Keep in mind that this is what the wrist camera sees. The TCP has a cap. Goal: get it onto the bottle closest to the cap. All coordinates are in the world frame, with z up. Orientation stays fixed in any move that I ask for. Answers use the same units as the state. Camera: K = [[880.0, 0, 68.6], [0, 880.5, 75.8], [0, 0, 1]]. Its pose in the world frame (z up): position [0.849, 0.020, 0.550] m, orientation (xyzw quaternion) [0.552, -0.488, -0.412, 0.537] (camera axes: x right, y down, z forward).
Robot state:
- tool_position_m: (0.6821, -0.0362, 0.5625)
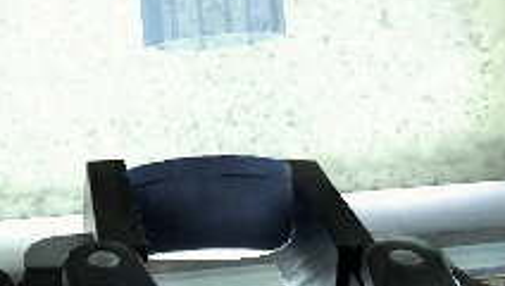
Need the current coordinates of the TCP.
(0.6821, -0.0362, 0.5625)
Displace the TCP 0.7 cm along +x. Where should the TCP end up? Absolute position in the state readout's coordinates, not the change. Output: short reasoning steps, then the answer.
Now at (0.6821, -0.0362, 0.5625)
Move by (0.0070, 0.0000, 0.0000)
x: 0.6821 + 0.0070 = 0.6891
y: -0.0362 + 0.0000 = -0.0362
z: 0.5625 + 0.0000 = 0.5625
Answer: (0.6891, -0.0362, 0.5625)
